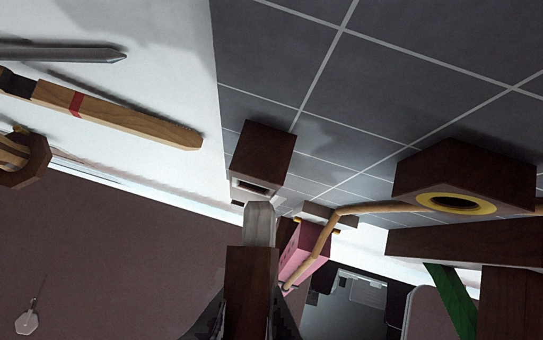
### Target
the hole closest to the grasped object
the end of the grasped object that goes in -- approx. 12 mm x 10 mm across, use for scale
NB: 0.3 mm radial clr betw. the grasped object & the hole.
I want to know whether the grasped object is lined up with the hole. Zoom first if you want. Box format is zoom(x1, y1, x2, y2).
zoom(160, 140, 360, 340)
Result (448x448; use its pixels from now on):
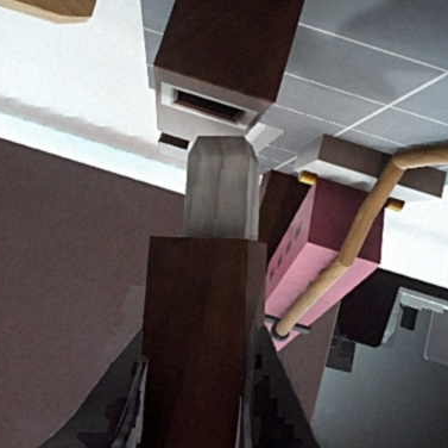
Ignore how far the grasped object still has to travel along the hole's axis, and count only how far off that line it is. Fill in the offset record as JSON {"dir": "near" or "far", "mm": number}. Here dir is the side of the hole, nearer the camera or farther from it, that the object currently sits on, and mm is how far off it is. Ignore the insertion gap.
{"dir": "far", "mm": 2.2}
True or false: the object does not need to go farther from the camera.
True
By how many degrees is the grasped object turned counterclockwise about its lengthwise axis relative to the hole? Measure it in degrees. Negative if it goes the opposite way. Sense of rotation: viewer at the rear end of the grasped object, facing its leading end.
17
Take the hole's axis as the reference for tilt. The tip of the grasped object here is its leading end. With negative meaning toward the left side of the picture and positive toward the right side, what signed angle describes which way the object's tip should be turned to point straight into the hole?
+14°
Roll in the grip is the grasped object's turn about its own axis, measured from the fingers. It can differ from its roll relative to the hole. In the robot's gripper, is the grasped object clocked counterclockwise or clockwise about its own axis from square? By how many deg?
counterclockwise, 8 deg
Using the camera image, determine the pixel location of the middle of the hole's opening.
[206, 107]
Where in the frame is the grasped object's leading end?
[226, 141]
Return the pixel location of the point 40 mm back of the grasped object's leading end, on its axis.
[213, 404]
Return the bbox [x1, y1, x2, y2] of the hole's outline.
[172, 88, 243, 124]
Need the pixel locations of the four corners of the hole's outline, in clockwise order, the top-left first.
[174, 88], [243, 110], [234, 124], [172, 104]
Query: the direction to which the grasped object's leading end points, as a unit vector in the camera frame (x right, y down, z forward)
[0.04, -0.96, 0.28]
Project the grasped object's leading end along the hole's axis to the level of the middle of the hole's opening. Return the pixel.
[233, 118]
